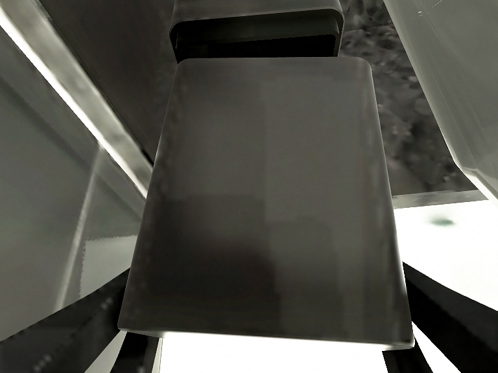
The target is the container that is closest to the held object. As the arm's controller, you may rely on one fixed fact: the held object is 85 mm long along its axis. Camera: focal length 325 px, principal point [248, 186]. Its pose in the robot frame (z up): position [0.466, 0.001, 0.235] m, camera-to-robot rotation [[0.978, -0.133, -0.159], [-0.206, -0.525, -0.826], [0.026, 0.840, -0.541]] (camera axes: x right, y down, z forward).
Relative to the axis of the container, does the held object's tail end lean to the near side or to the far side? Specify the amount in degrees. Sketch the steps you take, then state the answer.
If it were straight, the held object would be seen about 46° from end-on
It's seen about 51° from end-on
Its tail end leans 51 - 46 = 5° to the far side, so its leading end points to the near side
Answer: far side, 5°
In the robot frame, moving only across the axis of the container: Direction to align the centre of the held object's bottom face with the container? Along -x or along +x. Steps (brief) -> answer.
Move right ≈ -4.0 mm, along [0.99, -0.11, 0.00]
Move to the far side ≈ -1.5 mm, along [-0.11, -0.99, 0.00]
x: -4.0 × 0.99 + -1.5 × -0.11 = -3.8 mm
Answer: -x
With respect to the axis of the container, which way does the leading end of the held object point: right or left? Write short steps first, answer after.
Leading end at [271, 120]
50 mm back along its center line: [267, 233]
If it were straight, that would be at [280, 228]
The difference has a component of 13.7 px left
At about 2.91 px/mm, that's 13.7 / 2.91 = 4.7 mm
Its tail end leans asin(4.7 / 50) = 5° that way, so its leading end points right
Answer: right
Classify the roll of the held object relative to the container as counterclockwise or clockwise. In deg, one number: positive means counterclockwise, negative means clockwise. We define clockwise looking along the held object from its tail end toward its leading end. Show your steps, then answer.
Across its leading end, its midline runs from [192, 120] to [353, 121]
Matched to the container, that would run from [192, 120] to [353, 121]
So it's rolled about 0°
Answer: 0
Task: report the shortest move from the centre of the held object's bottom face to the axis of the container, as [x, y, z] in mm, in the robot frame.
[-3.8, 1.9, 0.0]
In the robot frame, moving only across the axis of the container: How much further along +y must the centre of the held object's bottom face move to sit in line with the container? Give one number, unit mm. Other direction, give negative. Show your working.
Move right ≈ -4.0 mm, along [0.99, -0.11, 0.00]
Move to the far side ≈ -1.5 mm, along [-0.11, -0.99, 0.00]
y: -4.0 × -0.11 + -1.5 × -0.99 = 1.9 mm
Answer: 1.9
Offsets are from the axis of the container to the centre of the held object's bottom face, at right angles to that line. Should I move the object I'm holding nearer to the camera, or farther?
I should move it nearer.
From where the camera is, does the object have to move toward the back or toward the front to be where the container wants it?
front
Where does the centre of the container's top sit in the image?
[260, 99]
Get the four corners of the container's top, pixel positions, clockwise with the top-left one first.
[174, 41], [341, 28], [321, 140], [204, 147]
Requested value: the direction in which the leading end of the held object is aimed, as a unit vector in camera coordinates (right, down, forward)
[0.06, -0.88, 0.46]
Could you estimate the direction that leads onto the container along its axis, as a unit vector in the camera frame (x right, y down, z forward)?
[-0.03, -0.84, 0.54]
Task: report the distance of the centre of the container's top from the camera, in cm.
14.8 cm
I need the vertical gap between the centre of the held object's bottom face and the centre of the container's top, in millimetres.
11.9 mm
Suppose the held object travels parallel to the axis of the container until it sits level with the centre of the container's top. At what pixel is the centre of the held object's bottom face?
[269, 100]
